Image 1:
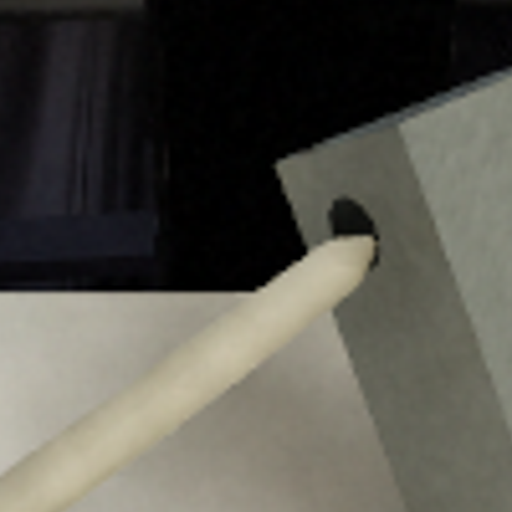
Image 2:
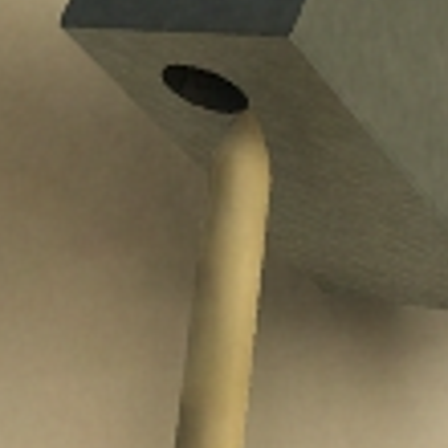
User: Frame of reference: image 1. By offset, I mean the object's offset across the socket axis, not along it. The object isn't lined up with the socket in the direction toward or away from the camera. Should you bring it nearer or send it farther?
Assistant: Farther
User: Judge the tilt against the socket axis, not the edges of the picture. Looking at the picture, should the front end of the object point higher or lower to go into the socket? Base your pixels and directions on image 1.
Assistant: lower
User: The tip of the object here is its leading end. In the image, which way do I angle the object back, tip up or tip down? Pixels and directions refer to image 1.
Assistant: Tip down
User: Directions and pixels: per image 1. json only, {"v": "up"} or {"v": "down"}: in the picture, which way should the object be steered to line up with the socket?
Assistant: {"v": "up"}
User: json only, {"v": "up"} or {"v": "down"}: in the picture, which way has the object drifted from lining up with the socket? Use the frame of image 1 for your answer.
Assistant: {"v": "down"}
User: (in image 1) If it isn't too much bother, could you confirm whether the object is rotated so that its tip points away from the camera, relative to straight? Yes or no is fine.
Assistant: Yes
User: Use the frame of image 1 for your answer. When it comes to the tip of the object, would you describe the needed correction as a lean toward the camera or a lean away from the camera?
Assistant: Toward
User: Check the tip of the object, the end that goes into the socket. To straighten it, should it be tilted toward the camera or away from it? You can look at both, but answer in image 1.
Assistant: Toward the camera
